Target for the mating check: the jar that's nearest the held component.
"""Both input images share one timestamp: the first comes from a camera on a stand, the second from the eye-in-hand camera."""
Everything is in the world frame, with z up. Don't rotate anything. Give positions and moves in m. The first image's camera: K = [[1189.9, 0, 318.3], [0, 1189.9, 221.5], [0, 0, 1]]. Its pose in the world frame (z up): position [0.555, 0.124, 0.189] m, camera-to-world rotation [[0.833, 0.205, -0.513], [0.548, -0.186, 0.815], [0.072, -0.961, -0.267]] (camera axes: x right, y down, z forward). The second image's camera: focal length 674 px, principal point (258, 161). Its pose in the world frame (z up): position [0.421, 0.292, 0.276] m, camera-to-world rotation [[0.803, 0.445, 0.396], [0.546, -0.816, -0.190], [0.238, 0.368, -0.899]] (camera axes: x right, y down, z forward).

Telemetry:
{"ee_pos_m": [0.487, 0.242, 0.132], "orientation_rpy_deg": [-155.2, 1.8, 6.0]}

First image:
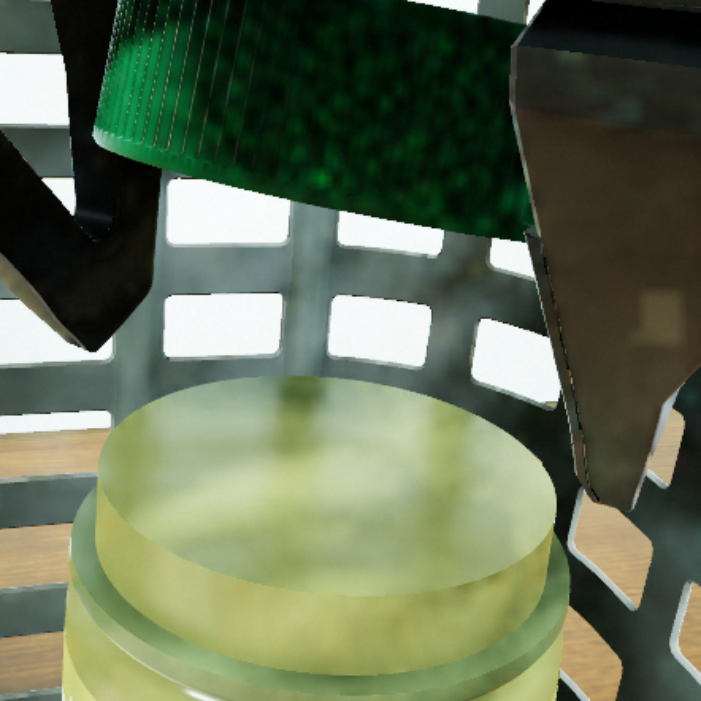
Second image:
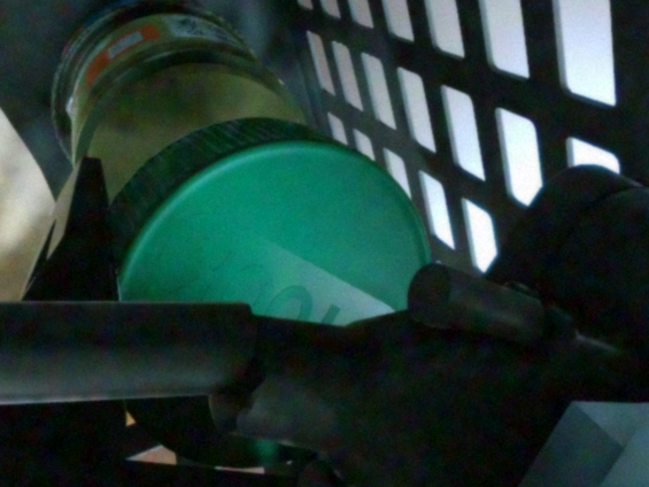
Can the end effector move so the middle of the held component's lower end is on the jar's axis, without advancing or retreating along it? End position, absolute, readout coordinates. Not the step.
[0.482, 0.244, 0.132]
